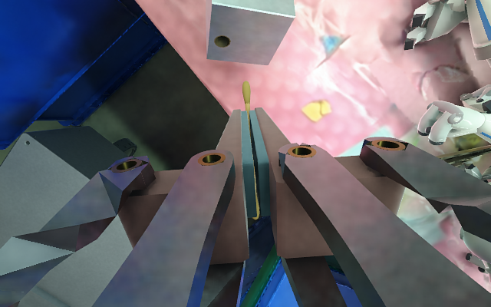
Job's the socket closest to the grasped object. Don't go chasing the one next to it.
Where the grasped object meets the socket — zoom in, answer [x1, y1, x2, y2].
[180, 20, 320, 160]
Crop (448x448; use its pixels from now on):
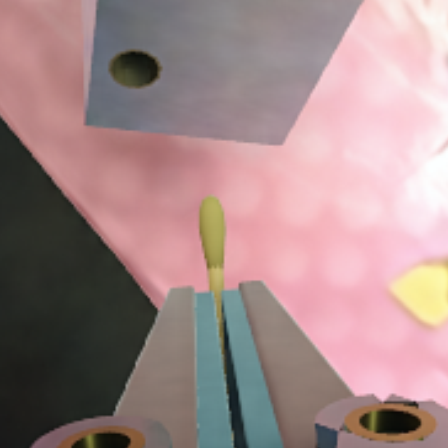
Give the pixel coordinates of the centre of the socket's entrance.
(135, 69)
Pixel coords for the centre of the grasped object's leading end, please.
(210, 196)
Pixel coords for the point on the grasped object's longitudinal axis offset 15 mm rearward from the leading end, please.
(216, 278)
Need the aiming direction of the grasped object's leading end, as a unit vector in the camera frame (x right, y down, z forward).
[-0.07, -0.99, 0.07]
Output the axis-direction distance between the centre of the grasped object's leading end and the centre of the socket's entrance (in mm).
23.3 mm
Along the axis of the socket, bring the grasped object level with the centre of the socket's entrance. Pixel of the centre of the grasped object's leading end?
(202, 82)
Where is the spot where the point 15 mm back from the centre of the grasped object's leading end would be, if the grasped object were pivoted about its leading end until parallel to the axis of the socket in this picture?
(215, 274)
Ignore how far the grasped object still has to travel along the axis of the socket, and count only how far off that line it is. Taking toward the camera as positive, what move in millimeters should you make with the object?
3.9 mm
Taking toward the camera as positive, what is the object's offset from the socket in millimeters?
-3.9 mm
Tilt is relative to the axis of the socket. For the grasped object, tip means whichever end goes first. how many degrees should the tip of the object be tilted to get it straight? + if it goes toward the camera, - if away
-7.1°
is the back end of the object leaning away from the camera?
yes
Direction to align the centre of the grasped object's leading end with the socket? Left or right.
left
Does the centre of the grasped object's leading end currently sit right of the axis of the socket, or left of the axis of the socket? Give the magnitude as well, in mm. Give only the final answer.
right, 12.2 mm
